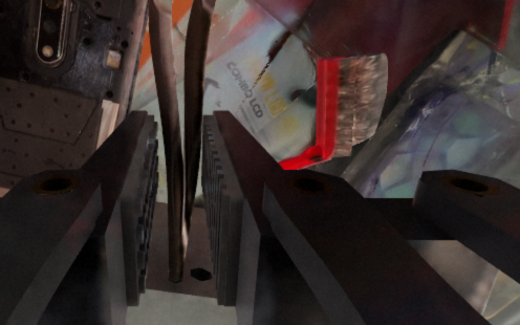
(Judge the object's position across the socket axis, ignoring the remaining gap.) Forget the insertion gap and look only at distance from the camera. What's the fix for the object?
Move it away from the camera.
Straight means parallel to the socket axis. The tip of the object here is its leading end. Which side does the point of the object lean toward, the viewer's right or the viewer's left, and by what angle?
The viewer's right, 7°
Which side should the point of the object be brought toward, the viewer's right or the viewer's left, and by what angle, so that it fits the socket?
The viewer's left, 7°
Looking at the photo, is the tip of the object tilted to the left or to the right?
To the right.
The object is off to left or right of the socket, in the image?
Left
